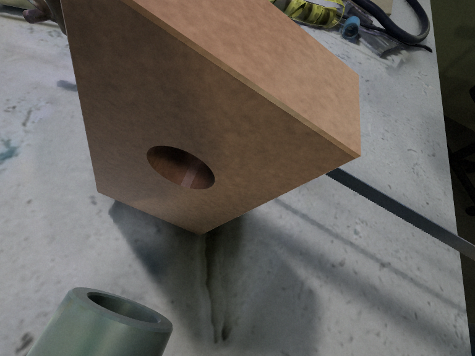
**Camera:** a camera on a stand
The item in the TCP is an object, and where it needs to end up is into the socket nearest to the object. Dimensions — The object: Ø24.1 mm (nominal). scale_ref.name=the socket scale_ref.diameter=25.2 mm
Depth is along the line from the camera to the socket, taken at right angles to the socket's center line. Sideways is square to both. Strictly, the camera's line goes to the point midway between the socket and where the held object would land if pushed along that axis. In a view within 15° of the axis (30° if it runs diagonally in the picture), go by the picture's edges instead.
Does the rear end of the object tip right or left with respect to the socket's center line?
Left

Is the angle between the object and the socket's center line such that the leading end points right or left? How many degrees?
3 deg right

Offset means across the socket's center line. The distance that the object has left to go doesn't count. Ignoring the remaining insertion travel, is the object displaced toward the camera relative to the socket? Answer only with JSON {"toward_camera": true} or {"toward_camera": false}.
{"toward_camera": true}

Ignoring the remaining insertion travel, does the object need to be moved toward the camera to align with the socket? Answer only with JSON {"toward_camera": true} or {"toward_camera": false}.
{"toward_camera": false}

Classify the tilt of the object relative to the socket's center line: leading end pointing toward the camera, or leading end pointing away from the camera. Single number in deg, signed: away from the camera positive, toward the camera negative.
-5

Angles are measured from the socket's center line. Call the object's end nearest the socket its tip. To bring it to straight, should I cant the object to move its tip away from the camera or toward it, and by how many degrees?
Tip away from the camera, 5°
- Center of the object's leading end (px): (125, 306)
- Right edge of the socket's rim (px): (213, 185)
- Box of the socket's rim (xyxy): [146, 145, 214, 189]
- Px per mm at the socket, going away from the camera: 1.3
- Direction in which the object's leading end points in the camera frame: [0.34, -0.82, 0.45]
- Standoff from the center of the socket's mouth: 42.2 mm
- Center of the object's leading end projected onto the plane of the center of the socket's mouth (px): (193, 162)
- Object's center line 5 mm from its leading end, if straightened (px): (113, 332)
